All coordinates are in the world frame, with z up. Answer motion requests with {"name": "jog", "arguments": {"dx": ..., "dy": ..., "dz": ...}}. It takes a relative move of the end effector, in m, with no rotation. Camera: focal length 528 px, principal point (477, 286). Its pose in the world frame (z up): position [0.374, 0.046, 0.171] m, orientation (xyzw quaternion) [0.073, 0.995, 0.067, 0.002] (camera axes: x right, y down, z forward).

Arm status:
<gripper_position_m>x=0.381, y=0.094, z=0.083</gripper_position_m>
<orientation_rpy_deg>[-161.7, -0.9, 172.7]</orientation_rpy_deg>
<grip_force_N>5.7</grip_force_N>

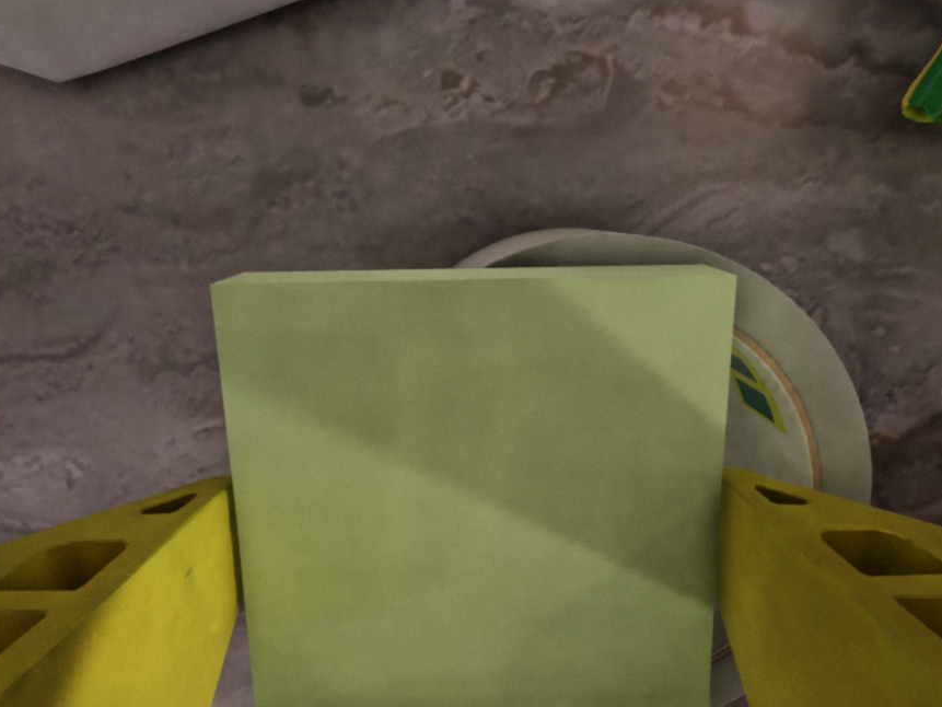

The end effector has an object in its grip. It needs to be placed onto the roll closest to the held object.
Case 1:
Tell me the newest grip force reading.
5.7 N
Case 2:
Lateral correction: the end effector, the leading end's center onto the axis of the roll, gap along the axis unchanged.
{"name": "jog", "arguments": {"dx": -0.023, "dy": 0.010, "dz": 0.000}}
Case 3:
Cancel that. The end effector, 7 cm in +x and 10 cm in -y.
{"name": "jog", "arguments": {"dx": 0.070, "dy": -0.100, "dz": 0.000}}
